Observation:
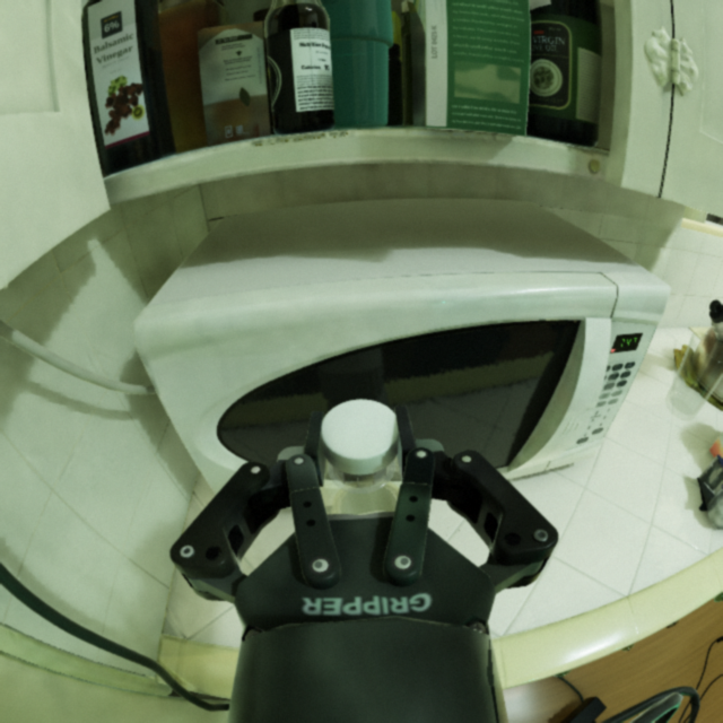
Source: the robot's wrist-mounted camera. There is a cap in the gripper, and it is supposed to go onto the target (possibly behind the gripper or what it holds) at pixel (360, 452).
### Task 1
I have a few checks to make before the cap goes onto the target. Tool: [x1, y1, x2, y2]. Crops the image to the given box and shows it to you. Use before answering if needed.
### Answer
[290, 370, 430, 510]
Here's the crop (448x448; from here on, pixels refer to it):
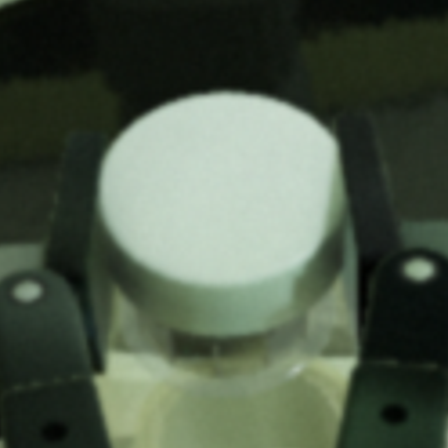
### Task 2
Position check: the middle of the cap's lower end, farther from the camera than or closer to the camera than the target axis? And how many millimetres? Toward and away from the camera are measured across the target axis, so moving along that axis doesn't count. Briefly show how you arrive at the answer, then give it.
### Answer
Bottom at [225, 235], target at [224, 265]
Gap along the axis ≈ 14.2 mm
Pushed straight on, it lands at [229, 286]
Its miss has a component of 21.8 px closer to the camera
Scale that way ≈ 4.54 px/mm
Offset = 21.8 / 4.54 = 4.8 mm
Answer: 4.8 mm closer
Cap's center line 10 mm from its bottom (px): [223, 195]
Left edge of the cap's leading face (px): [103, 243]
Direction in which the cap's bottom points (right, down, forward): [0.04, 0.79, 0.62]
